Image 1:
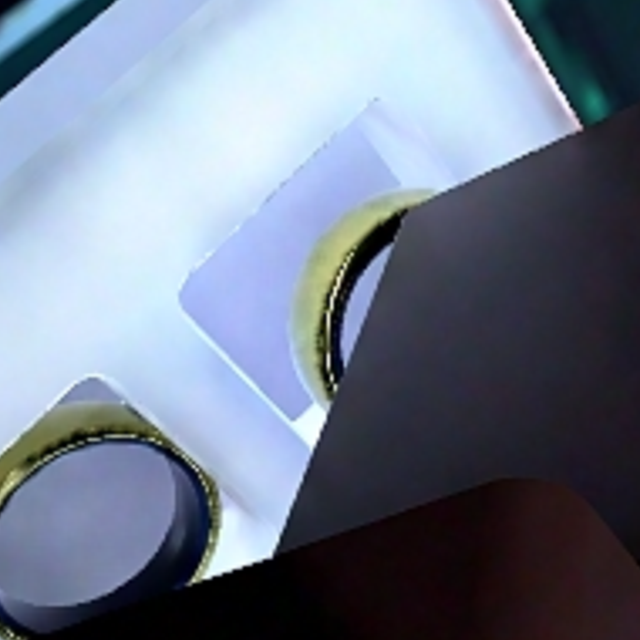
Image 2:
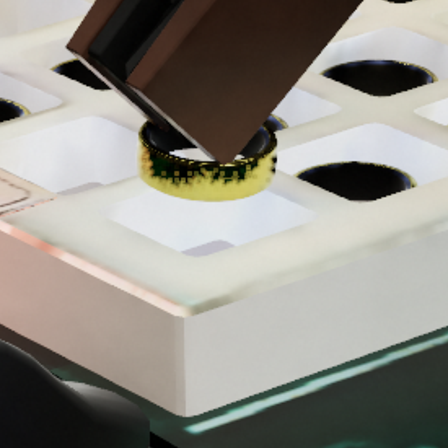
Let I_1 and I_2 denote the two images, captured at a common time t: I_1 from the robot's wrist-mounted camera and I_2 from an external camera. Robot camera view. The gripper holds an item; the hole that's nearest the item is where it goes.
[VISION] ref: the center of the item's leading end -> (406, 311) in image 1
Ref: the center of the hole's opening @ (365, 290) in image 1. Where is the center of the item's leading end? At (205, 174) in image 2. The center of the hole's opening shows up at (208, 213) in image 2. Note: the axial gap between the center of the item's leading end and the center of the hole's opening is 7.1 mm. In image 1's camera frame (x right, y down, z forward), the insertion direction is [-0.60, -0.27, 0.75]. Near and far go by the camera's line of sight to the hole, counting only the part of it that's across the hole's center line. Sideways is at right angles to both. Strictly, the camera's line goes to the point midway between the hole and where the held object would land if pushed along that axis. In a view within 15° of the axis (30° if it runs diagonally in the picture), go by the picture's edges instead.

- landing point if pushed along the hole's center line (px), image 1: (368, 291)
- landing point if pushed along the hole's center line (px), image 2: (206, 213)
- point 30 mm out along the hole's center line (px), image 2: (205, 45)
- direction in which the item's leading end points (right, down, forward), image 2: [-0.05, 0.91, 0.42]
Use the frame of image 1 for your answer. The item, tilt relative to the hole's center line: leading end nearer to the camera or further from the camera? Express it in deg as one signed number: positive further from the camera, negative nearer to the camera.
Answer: 4.9
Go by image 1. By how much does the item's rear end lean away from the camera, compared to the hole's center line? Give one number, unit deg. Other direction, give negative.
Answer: -4.9
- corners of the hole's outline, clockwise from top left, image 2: (94, 210), (219, 171), (322, 216), (195, 258)
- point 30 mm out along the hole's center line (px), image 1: (557, 392)
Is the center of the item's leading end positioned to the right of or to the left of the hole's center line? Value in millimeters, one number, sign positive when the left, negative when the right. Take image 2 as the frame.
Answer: 0.3
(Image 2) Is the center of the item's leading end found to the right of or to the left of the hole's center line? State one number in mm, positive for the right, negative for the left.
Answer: -0.3
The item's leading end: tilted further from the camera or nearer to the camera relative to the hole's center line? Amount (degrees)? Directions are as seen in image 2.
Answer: 2.8 degrees further
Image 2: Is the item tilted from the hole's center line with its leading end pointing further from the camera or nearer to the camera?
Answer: further
